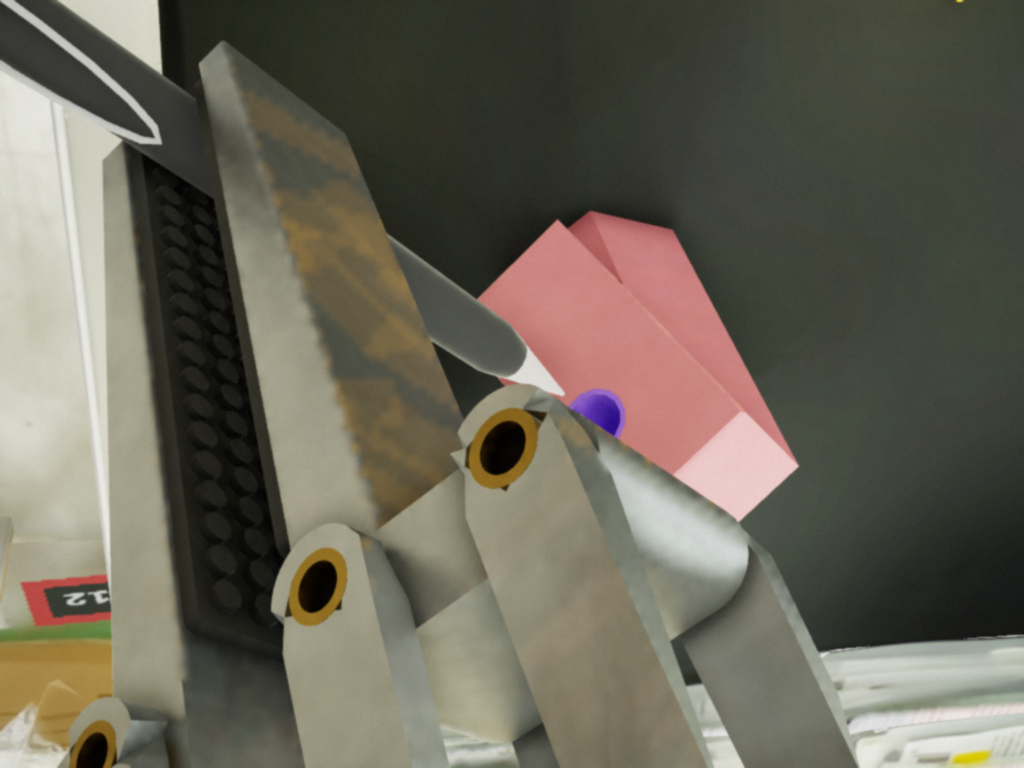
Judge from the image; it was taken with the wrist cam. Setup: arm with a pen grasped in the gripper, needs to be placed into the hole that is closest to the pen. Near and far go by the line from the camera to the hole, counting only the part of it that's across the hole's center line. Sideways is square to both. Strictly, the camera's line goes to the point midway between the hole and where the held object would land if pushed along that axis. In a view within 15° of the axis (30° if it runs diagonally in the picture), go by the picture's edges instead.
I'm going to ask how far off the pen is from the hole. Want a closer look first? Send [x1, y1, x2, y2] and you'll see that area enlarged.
[420, 300, 710, 590]
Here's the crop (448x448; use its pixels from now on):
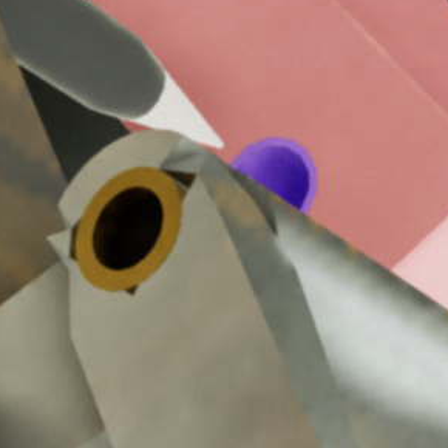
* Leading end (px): (221, 145)
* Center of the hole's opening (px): (269, 186)
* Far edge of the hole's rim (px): (239, 164)
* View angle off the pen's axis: 44.4 degrees
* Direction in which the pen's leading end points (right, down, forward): [0.61, 0.40, 0.69]
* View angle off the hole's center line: 30.9 degrees
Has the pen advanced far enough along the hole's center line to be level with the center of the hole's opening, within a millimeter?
No
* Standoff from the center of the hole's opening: 17.4 mm
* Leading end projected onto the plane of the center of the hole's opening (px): (285, 193)
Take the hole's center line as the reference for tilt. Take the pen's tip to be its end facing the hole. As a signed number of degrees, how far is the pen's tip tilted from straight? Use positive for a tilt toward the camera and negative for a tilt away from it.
+11.5°
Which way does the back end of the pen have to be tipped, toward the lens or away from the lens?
Toward the lens
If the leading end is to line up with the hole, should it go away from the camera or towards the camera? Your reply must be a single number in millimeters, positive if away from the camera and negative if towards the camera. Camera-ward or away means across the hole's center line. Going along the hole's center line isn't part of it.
2.3
